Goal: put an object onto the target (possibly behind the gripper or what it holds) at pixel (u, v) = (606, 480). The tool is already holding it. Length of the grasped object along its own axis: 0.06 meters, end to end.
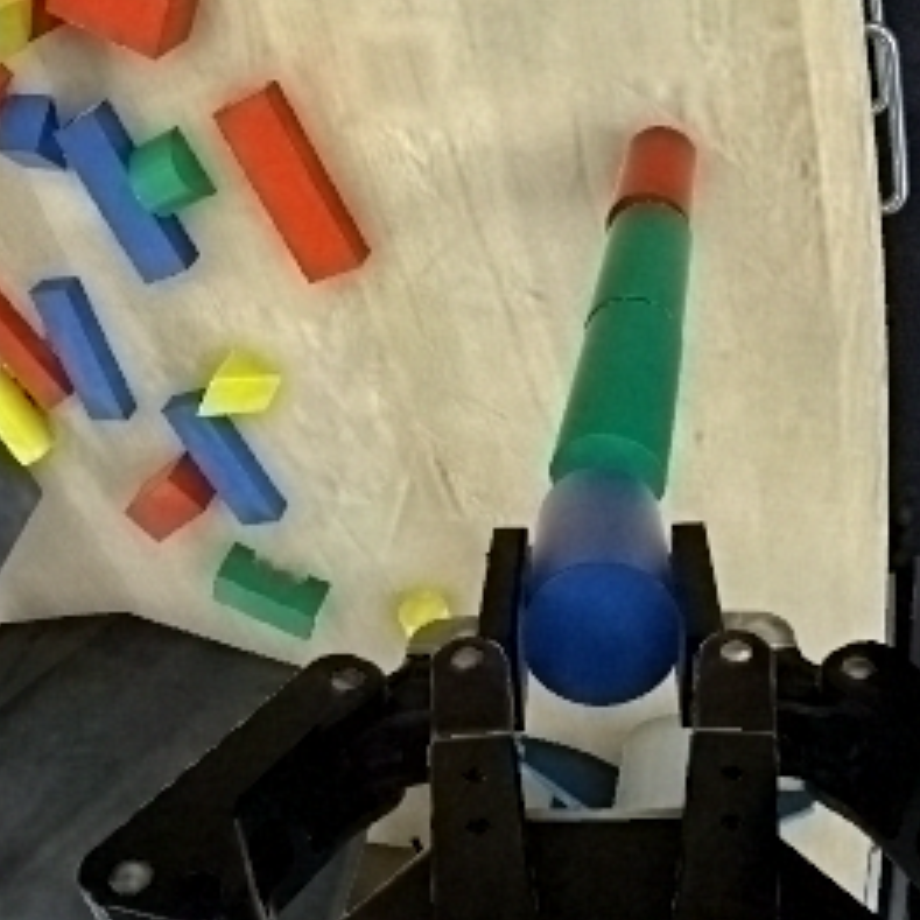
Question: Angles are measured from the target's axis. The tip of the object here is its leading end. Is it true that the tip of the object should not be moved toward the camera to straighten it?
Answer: No
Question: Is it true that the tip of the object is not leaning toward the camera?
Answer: Yes
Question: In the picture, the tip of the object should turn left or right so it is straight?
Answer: right
